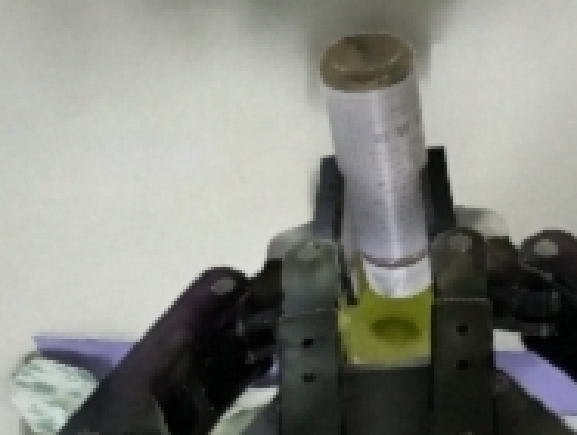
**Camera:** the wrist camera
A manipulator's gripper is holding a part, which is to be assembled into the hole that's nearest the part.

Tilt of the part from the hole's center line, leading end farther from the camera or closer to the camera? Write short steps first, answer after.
If it were straight, the part would be seen about 30° from end-on
It's seen about 44° from end-on
Its back end leans 44 - 30 = 14° farther from the camera, so its leading end points closer to the camera
So: closer
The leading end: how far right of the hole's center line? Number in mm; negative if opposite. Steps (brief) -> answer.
Leading end at (400,273), hole at (397,308)
Gap along the axis ≈ 22.6 mm
Pushed straight in, it lands at (397,307)
Its miss has a component of 0.8 px right
Scale that way ≈ 3.04 px/mm
Offset = 0.8 / 3.04 = 0.3 mm
So: 0.3
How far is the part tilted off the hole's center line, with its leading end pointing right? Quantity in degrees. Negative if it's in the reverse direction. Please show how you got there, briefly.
Leading end at (400,273)
50 mm back along its center line: (379,140)
If it were straight, that would be at (409,173)
The difference has a component of 32.4 px left
At about 3.94 px/mm, that's 32.4 / 3.94 = 8.2 mm
Its back end leans asin(8.2 / 50) = 9° that way, so its leading end points right
So: 9
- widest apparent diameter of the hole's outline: 74 px
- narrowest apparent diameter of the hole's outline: 66 px
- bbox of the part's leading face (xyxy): [366, 249, 434, 299]
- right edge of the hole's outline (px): (434,311)
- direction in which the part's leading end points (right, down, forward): [0.15, 0.71, 0.69]
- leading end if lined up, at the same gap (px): (399,274)
